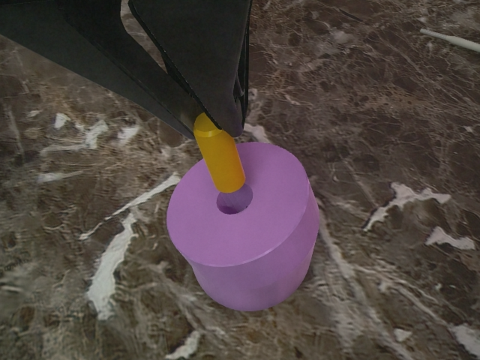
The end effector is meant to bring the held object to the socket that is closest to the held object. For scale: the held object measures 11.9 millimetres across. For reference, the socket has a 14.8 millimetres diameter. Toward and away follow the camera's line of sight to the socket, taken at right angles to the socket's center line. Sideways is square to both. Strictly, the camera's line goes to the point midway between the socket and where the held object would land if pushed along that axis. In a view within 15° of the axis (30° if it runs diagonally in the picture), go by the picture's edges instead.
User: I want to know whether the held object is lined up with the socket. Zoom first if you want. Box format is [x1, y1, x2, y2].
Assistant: [140, 100, 290, 250]
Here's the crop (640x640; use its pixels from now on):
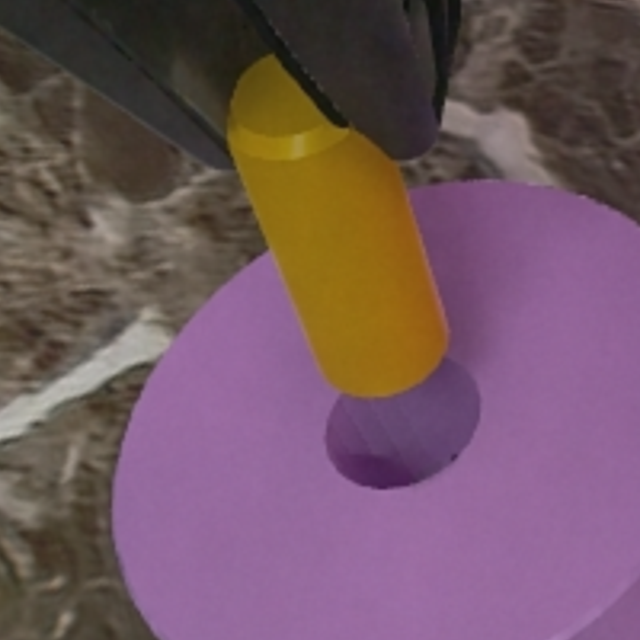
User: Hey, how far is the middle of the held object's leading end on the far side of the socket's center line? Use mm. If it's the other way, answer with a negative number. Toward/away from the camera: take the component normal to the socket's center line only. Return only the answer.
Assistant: 1
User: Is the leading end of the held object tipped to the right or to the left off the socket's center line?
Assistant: left
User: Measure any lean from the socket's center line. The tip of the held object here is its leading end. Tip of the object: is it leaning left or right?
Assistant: Left.
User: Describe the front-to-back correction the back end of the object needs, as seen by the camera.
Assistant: Leaning away from the camera
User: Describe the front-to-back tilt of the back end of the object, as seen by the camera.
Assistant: Leaning toward the camera
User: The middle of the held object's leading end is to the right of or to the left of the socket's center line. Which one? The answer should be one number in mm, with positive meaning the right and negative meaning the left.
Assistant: 2
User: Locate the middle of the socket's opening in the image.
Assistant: [402, 419]
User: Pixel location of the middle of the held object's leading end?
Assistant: [384, 350]
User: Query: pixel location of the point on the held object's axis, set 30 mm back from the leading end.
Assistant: [298, 109]
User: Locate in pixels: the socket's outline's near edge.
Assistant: [434, 475]
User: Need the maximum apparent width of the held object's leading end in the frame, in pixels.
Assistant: 137 px
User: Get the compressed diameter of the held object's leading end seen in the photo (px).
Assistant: 104 px
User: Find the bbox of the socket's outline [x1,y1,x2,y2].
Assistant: [325, 353, 480, 489]
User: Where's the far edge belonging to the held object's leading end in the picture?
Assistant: [359, 306]
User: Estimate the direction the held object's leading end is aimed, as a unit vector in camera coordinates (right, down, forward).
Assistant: [0.20, 0.61, 0.76]
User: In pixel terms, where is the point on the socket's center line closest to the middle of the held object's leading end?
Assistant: [372, 368]
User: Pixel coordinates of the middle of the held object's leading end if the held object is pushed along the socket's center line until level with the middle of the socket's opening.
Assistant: [414, 402]
